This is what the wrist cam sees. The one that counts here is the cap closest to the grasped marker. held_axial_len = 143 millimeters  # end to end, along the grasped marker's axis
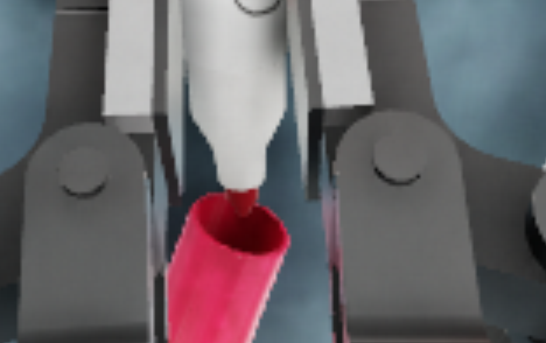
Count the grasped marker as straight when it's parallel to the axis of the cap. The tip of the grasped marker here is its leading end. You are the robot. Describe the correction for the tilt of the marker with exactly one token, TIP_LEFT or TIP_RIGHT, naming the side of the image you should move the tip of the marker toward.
TIP_LEFT
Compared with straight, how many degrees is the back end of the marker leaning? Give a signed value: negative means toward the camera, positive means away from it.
-6°
